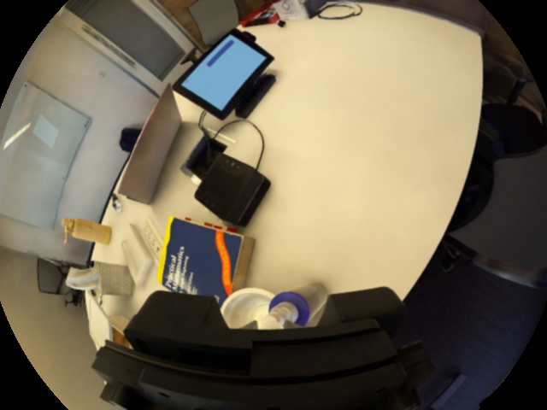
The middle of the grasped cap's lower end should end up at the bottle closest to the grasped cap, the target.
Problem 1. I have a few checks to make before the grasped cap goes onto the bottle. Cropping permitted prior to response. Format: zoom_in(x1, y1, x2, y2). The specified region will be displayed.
zoom_in(230, 280, 330, 380)
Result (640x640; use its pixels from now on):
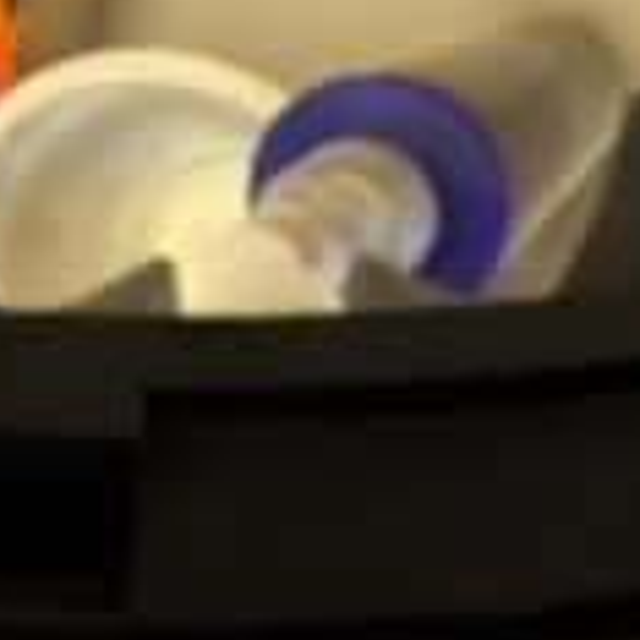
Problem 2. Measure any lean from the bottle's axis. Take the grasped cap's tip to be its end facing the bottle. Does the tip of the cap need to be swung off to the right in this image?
Yes.
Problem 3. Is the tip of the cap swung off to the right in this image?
No.
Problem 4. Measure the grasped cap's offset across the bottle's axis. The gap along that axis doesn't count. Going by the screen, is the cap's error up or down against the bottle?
The error is down on the screen.
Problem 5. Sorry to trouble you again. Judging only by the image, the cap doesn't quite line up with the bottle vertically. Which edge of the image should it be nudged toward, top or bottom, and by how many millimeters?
Top, 2.1 mm
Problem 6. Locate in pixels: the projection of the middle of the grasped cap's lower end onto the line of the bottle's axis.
[198, 310]
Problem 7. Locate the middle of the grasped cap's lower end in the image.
[265, 335]
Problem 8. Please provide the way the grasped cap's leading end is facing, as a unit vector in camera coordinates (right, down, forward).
[-0.01, 0.43, 0.90]
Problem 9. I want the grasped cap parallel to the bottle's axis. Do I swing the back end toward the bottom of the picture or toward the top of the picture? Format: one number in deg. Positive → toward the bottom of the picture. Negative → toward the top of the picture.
+9
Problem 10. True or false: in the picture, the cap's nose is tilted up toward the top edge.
False
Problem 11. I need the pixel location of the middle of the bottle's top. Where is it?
[252, 279]
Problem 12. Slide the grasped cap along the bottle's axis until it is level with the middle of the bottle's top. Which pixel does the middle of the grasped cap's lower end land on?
[315, 300]
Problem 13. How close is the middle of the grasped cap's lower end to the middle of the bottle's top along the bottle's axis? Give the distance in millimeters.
17.5 mm
